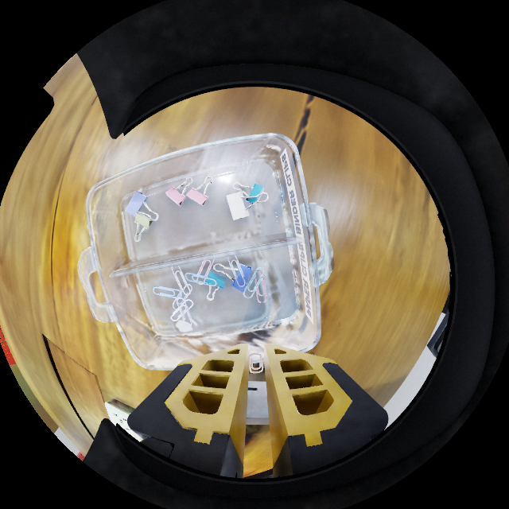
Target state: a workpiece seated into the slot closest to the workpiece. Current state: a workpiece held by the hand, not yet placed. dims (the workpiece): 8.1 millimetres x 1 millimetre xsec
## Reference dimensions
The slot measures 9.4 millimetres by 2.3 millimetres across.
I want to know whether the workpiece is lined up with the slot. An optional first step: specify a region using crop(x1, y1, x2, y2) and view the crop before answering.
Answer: crop(190, 340, 290, 440)
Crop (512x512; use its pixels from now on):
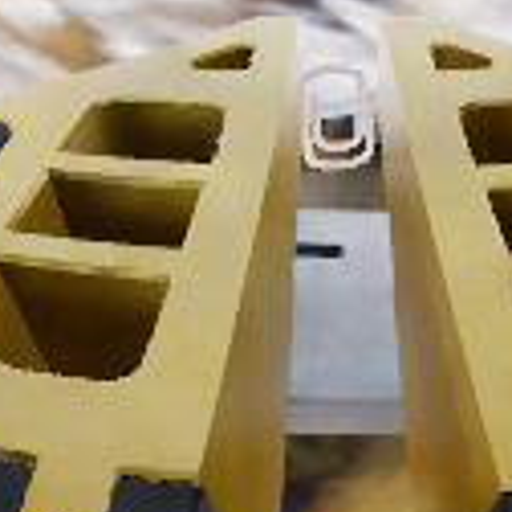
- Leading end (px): (339, 166)
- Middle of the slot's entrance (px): (314, 250)
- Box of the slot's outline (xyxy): [281, 242, 345, 257]
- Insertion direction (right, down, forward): [-0.10, 0.86, 0.49]
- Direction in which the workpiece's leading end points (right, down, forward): [0.02, 0.83, 0.55]
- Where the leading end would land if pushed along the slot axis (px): (314, 249)
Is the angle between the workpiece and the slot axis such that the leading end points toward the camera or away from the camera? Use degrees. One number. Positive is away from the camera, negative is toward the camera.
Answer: +5
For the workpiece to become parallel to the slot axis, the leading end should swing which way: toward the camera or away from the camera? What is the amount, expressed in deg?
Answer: 5° toward
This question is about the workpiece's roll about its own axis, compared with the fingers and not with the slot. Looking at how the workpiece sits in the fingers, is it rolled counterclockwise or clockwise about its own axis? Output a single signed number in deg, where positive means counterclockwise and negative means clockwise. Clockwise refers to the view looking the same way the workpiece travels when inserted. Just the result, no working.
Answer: +6
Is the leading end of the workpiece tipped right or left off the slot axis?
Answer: Right
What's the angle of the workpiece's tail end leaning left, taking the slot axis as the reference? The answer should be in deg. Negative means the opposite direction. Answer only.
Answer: +6
